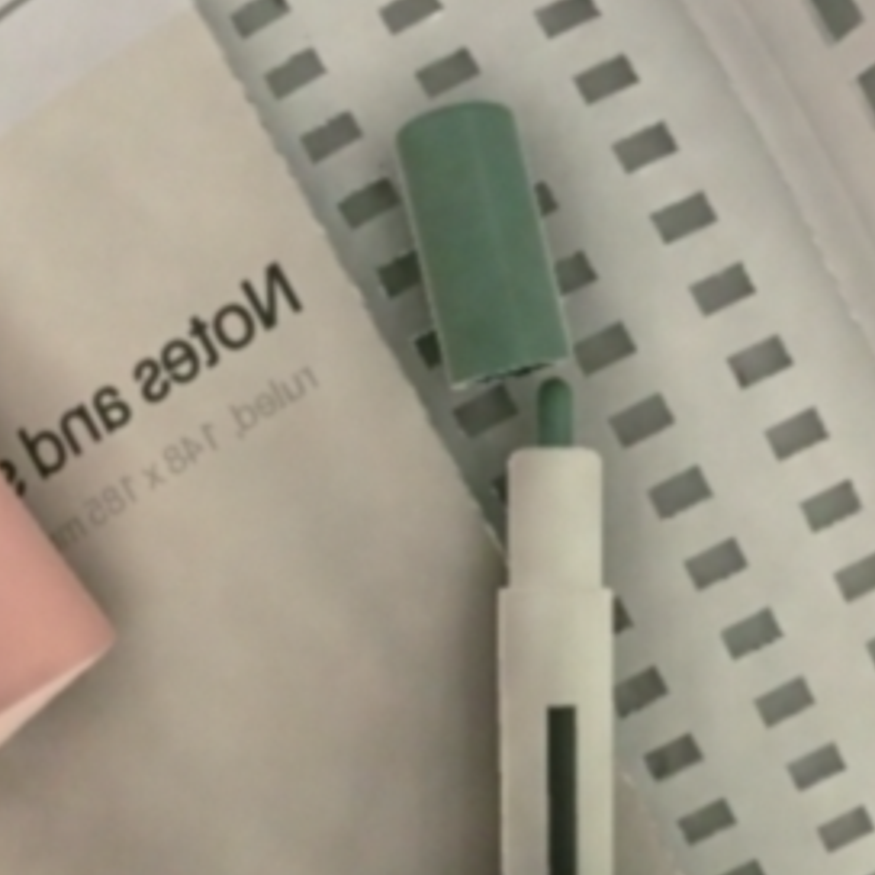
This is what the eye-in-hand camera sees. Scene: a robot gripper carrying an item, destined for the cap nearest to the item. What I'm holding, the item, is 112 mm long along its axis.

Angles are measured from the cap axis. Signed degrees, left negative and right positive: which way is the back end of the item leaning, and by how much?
-13.0°
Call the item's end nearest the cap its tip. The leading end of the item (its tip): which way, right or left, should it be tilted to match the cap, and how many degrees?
Left, 13.0°
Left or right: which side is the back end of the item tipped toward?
Left
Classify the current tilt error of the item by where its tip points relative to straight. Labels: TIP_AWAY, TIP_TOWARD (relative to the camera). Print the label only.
TIP_AWAY
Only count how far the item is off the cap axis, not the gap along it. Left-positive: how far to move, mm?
4.4 mm
